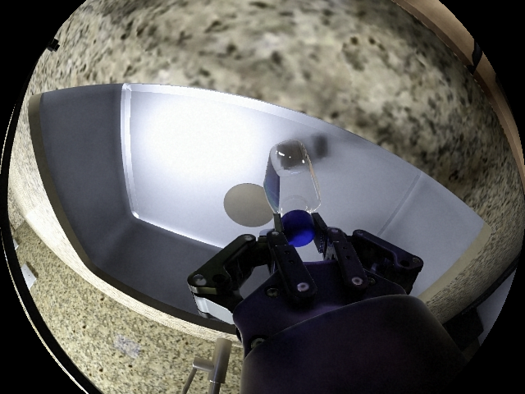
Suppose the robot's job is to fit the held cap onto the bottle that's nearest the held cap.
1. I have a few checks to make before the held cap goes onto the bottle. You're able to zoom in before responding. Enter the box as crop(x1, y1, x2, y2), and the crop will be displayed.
crop(240, 170, 340, 270)
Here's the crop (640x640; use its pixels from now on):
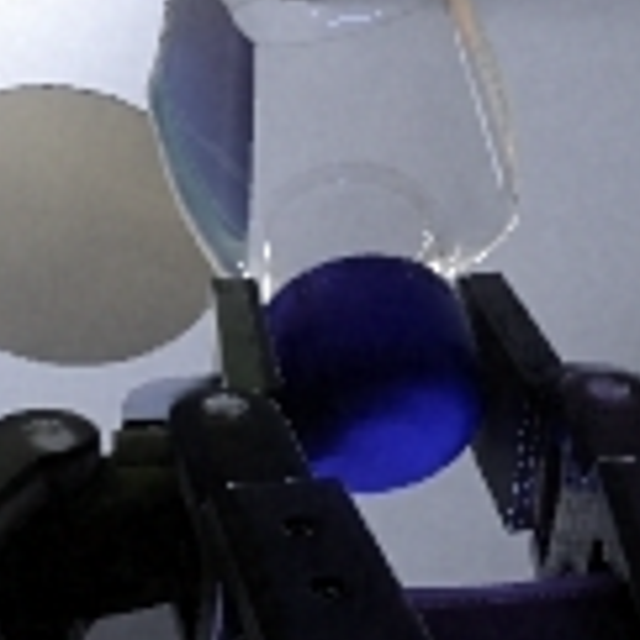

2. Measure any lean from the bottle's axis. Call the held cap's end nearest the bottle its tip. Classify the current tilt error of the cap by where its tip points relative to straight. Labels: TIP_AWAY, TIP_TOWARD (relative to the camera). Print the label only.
TIP_TOWARD

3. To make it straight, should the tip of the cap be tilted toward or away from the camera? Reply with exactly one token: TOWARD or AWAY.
AWAY
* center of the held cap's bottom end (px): [358, 334]
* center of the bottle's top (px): [349, 264]
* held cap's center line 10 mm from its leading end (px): [369, 385]
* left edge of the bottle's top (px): [250, 273]
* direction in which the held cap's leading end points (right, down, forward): [0.00, -0.59, 0.81]
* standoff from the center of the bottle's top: 14.6 mm
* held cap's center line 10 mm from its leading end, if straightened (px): [362, 381]
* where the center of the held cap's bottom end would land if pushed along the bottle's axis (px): [354, 272]
